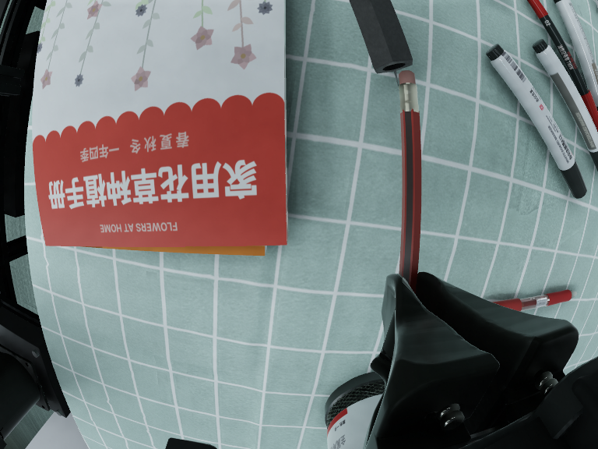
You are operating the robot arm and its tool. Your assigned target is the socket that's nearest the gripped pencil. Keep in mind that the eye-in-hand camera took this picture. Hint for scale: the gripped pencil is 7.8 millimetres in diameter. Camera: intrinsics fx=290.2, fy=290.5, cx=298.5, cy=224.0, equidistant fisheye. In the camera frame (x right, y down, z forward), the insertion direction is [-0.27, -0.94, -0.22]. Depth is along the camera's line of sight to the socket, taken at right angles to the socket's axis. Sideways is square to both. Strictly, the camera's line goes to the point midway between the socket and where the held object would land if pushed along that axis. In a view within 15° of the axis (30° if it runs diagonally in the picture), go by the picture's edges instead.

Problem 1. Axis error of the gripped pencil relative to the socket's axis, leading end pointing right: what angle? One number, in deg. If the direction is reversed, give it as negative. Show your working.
Leading end at x=406, y=72
50 mm back along its center line: x=411, y=193
If it were straight, that would be at x=435, y=188
The difference has a component of 23.1 px left
At about 2.38 px/mm, that's 23.1 / 2.38 = 9.7 mm
Its back end leans asin(9.7 / 50) = 11° that way, so its leading end points right
Final answer: 11

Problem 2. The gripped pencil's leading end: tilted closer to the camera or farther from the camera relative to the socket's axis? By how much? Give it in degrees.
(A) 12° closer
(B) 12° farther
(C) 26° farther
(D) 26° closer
B

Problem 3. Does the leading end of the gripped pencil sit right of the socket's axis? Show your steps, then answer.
Leading end at x=406, y=72, socket at x=394, y=66
Gap along the axis ≈ 3.6 mm
Pushed straight in, it lands at x=403, y=64
Its miss has a component of 10.1 px right
Scale that way ≈ 2.35 px/mm
Offset = 10.1 / 2.35 = 4.3 mm
Final answer: yes

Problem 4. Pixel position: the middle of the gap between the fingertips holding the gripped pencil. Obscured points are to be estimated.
x=403, y=287

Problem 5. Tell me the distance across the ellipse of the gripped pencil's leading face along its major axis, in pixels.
16 px

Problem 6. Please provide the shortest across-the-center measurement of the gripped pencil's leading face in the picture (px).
6 px

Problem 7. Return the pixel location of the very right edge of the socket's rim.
x=405, y=64

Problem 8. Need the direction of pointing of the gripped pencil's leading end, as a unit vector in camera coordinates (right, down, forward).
[-0.01, -0.99, -0.12]

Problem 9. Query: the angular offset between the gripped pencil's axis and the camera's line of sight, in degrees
67°

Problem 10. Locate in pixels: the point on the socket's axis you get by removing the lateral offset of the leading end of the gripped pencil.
x=396, y=74

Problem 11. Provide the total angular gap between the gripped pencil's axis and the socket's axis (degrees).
16°
